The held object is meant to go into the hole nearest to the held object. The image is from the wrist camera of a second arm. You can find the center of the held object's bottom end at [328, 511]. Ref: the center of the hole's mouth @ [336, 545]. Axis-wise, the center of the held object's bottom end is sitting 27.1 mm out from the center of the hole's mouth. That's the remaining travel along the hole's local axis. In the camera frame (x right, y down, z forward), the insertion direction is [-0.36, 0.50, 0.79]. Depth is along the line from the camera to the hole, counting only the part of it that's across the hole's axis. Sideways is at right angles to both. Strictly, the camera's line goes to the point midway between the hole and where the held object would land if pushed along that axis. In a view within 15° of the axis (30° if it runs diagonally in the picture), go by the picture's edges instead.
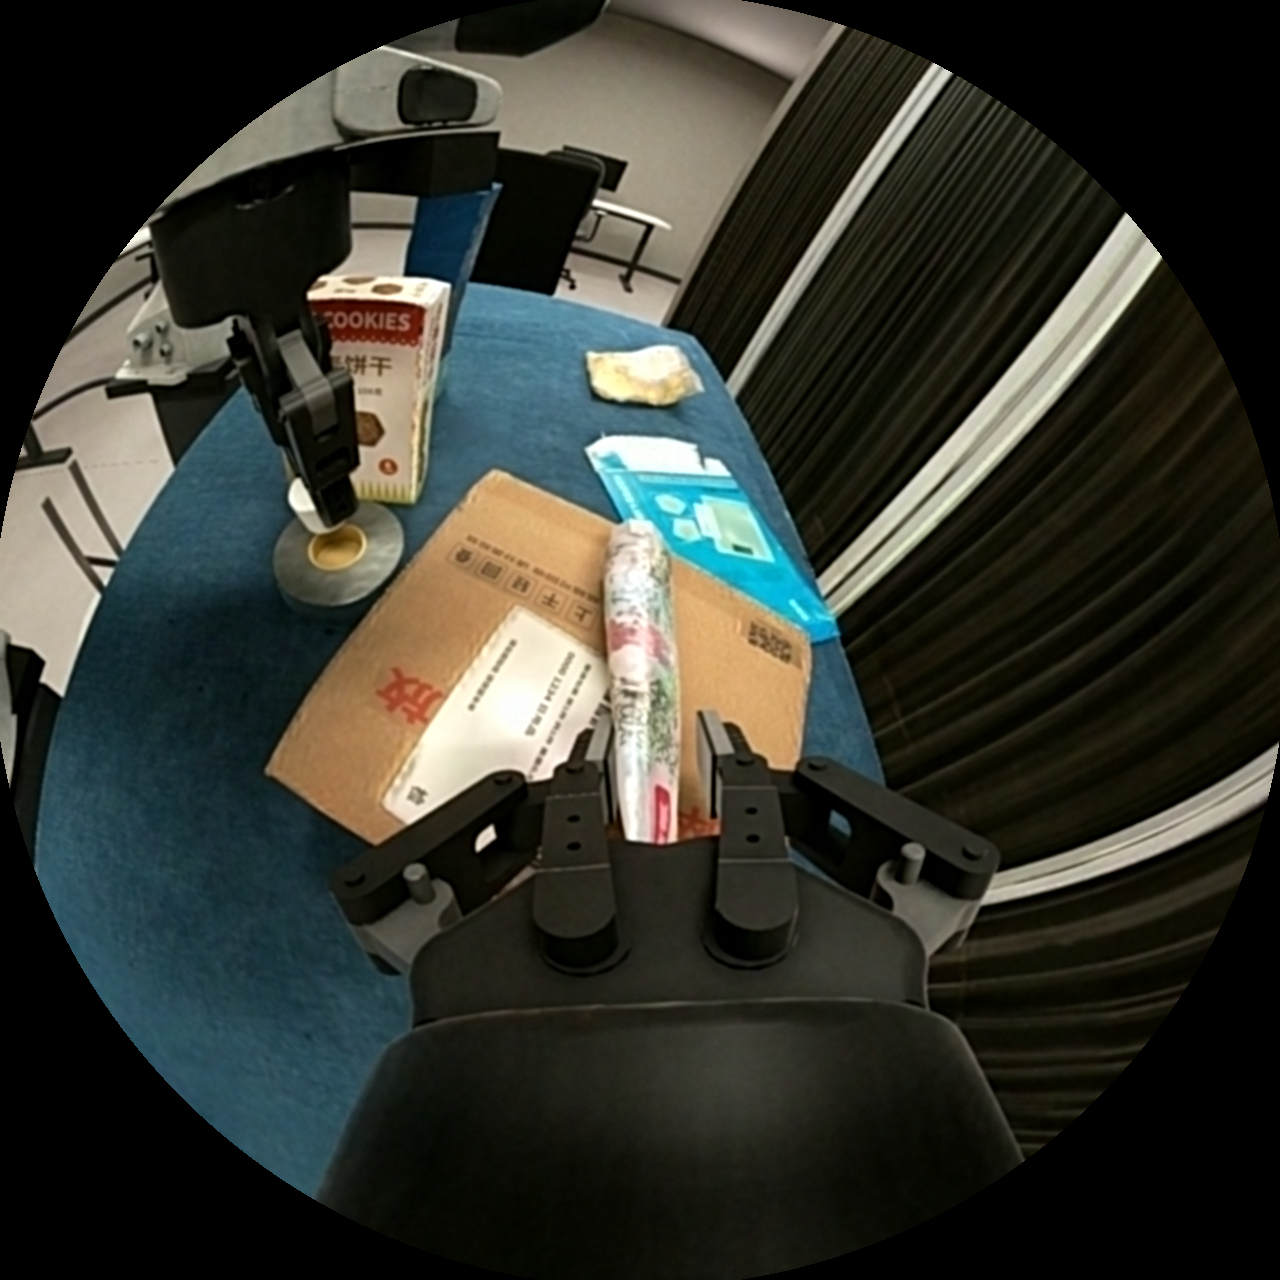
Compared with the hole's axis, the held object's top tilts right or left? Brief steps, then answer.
Bottom at [328, 511]
10 mm back along its center line: [323, 500]
If it were straight, that would be at [326, 498]
The difference has a component of 3.6 px left
At about 1.73 px/mm, that's 3.6 / 1.73 = 2.1 mm
Its top leans asin(2.1 / 10) = 12° that way, so its bottom points right
Answer: Left
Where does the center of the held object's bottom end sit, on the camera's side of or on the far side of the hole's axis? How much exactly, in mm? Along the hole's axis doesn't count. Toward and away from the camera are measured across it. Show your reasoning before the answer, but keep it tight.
Bottom at [328, 511], hole at [336, 545]
Gap along the axis ≈ 27.1 mm
Pushed straight in, it lands at [335, 543]
Its miss has a component of 2.8 px away from the camera
Scale that way ≈ 1.17 px/mm
Offset = 2.8 / 1.17 = 2.4 mm
Answer: Far side, 2.4 mm
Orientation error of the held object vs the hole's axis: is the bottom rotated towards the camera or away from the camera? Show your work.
Bottom at [328, 511]
10 mm back along its center line: [323, 500]
If it were straight, that would be at [326, 498]
The difference has a component of 0.9 px towards the camera
At about 1.16 px/mm, that's 0.9 / 1.16 = 0.8 mm
Its top leans asin(0.8 / 10) = 5° that way, so its bottom points away from the camera
Answer: Away
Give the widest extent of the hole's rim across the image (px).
54 px
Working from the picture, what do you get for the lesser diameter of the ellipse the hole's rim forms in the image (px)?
40 px
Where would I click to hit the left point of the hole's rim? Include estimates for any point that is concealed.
[311, 553]
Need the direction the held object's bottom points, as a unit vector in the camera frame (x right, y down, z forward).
[-0.23, 0.36, 0.90]
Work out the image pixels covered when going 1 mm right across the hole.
1.6
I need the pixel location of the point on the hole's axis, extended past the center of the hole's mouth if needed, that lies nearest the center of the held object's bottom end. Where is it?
[330, 513]
